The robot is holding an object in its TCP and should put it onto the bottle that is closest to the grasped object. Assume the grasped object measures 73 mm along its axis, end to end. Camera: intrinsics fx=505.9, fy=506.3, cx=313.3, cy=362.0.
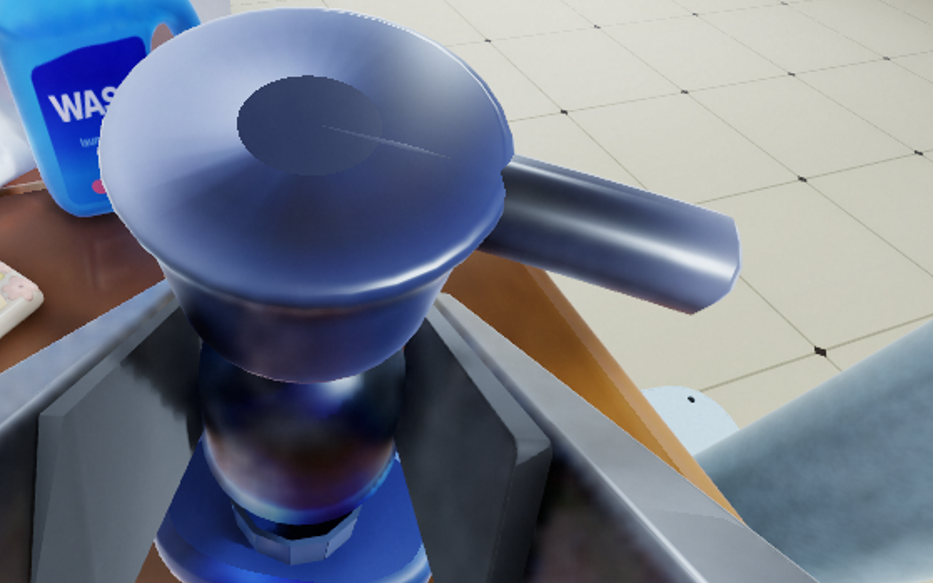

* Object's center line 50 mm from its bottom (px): (305, 283)
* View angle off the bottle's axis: 21 deg
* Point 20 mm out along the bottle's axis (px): (300, 436)
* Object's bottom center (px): (300, 422)
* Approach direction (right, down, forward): [-0.04, 0.56, 0.83]
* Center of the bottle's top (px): (298, 474)
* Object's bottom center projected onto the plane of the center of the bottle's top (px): (299, 450)
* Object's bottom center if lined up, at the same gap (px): (300, 448)
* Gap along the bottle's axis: 14.1 mm

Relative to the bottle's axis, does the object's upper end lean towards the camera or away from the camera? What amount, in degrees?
Towards, 7 deg

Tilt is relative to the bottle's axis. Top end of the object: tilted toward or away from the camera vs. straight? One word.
toward

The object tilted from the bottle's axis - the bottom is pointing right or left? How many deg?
0 deg

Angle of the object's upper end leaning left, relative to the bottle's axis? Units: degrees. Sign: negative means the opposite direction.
0

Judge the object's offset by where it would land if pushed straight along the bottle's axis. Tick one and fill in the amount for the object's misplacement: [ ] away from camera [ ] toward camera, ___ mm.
Away from camera, 6.0 mm

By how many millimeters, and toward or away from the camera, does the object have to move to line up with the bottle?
6.0 mm toward the camera.
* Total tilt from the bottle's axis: 7 deg
